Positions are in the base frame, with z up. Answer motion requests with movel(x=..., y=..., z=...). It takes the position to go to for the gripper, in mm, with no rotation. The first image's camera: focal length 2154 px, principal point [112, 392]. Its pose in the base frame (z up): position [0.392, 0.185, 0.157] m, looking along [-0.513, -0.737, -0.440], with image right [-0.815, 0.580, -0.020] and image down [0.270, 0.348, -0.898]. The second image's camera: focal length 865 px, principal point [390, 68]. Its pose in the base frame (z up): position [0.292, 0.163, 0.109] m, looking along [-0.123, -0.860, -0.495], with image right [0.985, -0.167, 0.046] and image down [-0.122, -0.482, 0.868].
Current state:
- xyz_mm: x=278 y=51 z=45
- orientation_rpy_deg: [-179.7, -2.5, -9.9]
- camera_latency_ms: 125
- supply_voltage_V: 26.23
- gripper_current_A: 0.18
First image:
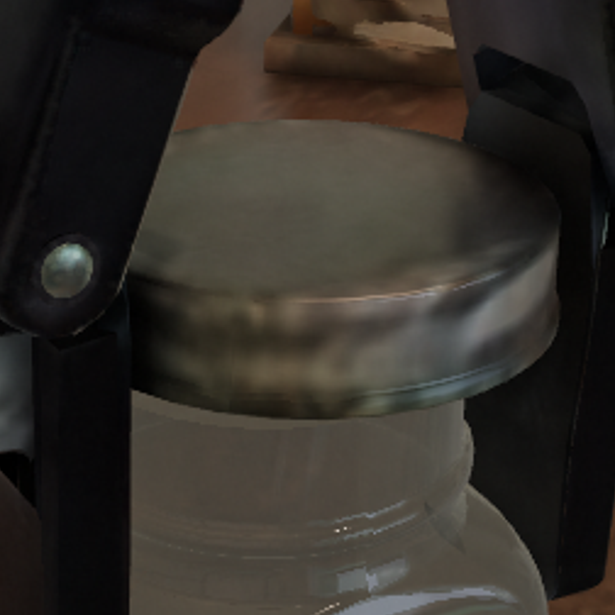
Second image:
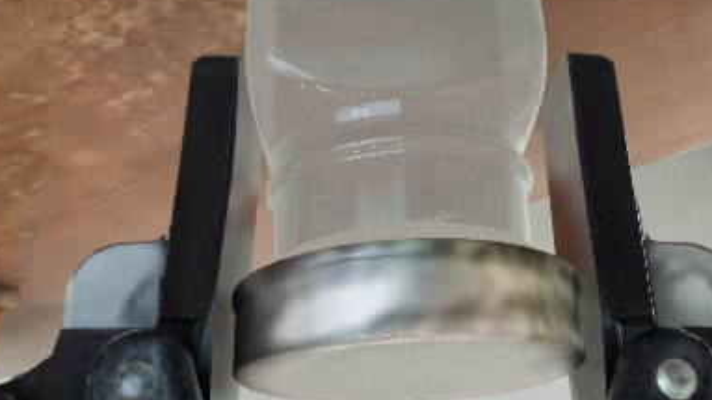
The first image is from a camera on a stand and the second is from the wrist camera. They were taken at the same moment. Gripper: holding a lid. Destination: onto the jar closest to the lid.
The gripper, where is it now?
x=278 y=51 z=45
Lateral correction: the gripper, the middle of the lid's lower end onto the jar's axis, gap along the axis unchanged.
movel(x=277, y=45, z=45)
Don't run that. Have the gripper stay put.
movel(x=278, y=51, z=45)
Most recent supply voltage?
26.23 V
